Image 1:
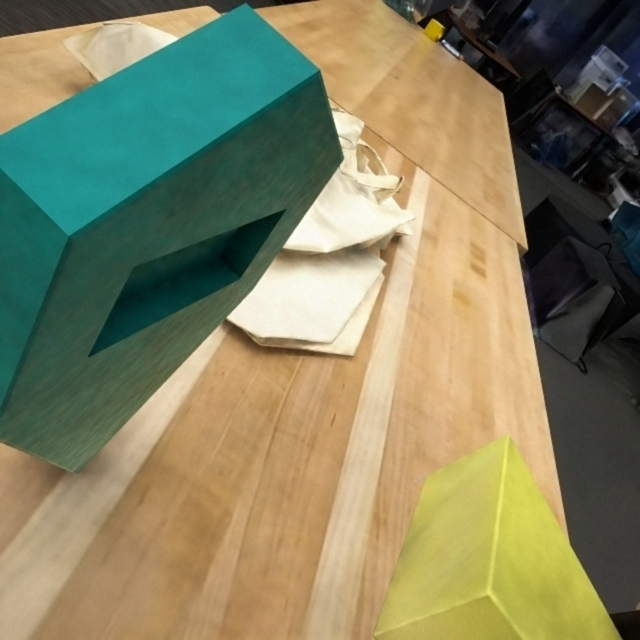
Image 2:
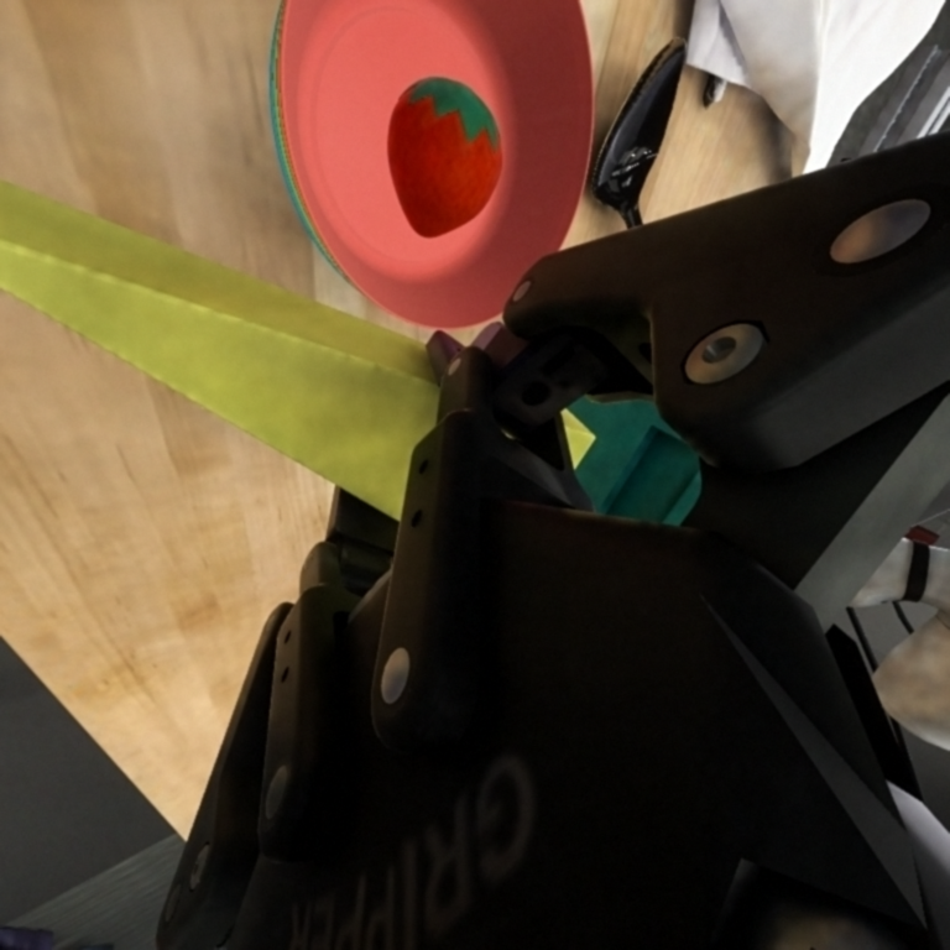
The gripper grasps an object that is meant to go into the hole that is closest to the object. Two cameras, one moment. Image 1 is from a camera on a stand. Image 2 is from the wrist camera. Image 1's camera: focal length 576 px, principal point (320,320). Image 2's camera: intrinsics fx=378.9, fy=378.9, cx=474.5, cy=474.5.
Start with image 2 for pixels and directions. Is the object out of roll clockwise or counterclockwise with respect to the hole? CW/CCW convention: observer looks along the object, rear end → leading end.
clockwise
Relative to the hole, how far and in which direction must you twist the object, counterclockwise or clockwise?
Twist it 7° counterclockwise.
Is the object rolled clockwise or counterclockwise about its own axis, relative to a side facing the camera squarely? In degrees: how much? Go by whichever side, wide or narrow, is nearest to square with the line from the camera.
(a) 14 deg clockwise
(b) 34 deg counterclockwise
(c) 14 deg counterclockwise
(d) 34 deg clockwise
d
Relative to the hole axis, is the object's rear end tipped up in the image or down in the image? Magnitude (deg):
up, 4 deg
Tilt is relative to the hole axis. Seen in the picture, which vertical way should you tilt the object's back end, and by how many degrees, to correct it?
Down, 4°
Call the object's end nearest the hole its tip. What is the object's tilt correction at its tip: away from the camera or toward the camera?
The tip needs 10° away from the camera.
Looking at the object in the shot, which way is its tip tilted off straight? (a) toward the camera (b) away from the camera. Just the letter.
a
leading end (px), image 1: (449,519)
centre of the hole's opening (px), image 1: (198,274)
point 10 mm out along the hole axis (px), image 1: (220,295)
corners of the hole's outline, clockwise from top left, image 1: (133,267), (287,208), (239,279), (87,358)
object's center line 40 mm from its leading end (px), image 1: (529,621)
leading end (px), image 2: (523,488)
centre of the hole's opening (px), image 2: (642,494)
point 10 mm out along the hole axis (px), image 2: (634,494)
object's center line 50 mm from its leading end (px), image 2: (413,471)
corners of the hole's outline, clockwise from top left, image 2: (651,424), (709,455), (633,563), (588,526)
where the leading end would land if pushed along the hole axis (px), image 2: (641,494)
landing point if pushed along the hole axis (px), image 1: (198,275)
